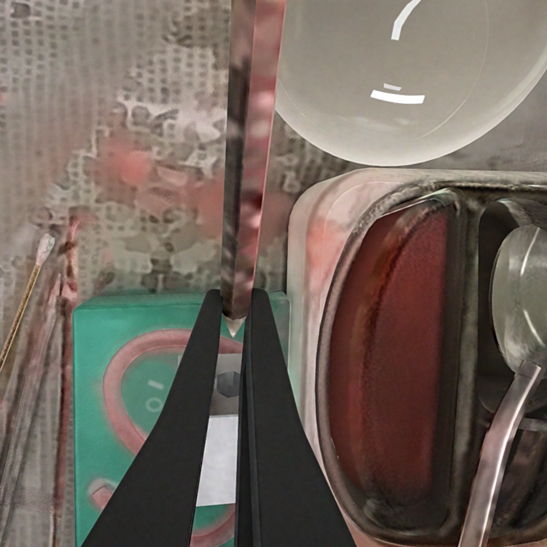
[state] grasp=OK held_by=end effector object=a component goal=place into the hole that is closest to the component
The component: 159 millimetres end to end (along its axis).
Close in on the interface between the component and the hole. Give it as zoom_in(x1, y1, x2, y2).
zoom_in(140, 230, 360, 450)
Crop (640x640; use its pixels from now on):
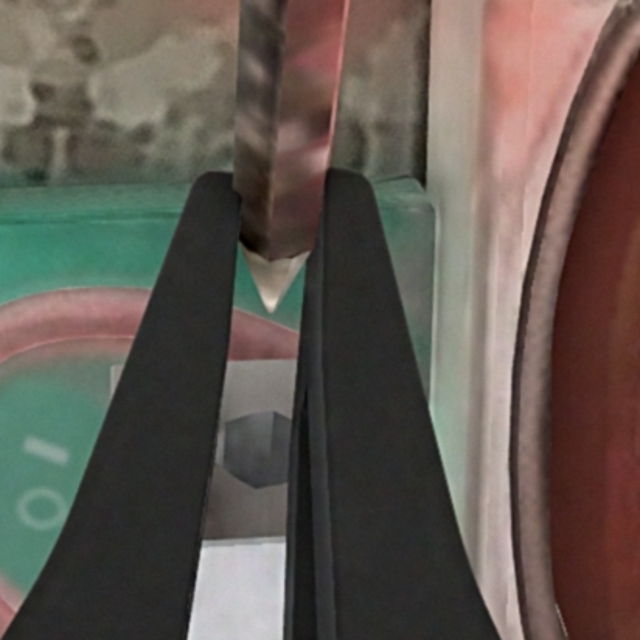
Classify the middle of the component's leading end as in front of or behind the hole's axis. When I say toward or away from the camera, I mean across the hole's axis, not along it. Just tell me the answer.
behind
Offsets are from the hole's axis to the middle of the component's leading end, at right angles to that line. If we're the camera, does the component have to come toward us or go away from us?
toward us
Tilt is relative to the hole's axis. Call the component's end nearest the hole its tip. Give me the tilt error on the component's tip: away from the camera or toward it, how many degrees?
Away from the camera, 14°
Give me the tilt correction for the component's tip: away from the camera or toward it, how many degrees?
Toward the camera, 14°
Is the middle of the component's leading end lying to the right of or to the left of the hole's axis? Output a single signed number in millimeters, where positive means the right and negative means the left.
-0.5
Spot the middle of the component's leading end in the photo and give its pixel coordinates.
(270, 308)
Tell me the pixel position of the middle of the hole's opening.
(264, 448)
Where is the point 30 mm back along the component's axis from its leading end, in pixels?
(291, 59)
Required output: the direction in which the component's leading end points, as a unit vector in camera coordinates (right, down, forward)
[-0.11, 0.65, 0.75]
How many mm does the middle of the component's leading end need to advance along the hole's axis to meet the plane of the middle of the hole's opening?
14.2 mm
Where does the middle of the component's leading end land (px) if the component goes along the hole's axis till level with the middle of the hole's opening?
(261, 426)
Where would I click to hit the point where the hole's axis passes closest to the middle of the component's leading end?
(275, 330)
